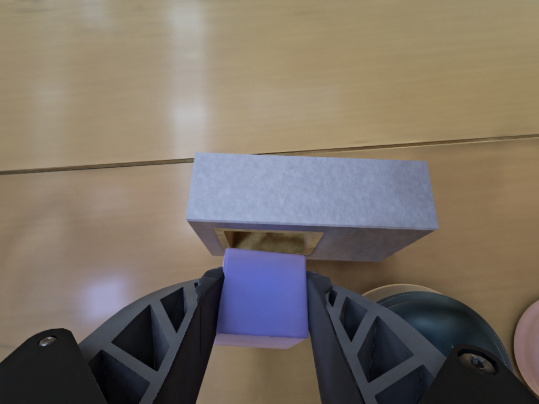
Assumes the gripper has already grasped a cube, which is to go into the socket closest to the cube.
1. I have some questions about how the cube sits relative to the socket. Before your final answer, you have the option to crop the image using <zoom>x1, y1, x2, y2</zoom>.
<zoom>150, 150, 360, 360</zoom>
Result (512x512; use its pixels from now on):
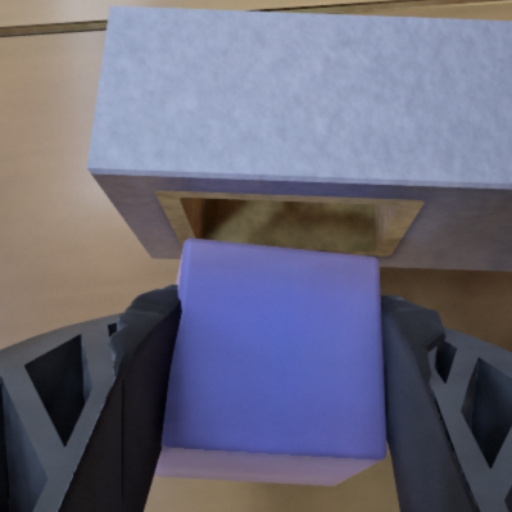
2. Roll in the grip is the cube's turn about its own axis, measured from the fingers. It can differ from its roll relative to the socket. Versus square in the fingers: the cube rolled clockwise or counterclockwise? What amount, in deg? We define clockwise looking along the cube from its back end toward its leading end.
10° clockwise
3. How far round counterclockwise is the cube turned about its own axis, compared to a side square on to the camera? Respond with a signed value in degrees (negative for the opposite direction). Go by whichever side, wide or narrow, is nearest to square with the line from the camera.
-9
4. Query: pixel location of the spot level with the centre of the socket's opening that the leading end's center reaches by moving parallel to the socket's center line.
(270, 235)
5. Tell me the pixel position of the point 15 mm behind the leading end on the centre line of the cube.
(264, 372)
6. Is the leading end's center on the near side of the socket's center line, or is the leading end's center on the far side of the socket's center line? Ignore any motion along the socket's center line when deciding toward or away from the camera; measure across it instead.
far side
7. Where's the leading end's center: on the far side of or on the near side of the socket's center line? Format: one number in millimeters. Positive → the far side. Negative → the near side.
5.5
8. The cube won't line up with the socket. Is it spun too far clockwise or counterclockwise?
It's spun 10° too far clockwise.
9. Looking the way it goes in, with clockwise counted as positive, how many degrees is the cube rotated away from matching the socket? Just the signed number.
+10
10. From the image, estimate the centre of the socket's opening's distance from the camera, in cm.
12.3 cm
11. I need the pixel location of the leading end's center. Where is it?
(268, 279)
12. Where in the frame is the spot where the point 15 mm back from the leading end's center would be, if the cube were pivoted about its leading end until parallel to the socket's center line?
(264, 375)
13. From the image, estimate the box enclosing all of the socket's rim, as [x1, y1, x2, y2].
[178, 197, 400, 252]
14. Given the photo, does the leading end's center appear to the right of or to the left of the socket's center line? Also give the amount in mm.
2.8 mm left
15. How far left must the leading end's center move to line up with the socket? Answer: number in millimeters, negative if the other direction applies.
-2.8
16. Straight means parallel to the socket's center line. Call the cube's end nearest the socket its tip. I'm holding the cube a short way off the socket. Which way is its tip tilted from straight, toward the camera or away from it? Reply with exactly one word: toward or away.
away
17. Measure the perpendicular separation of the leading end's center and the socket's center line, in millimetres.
6.2
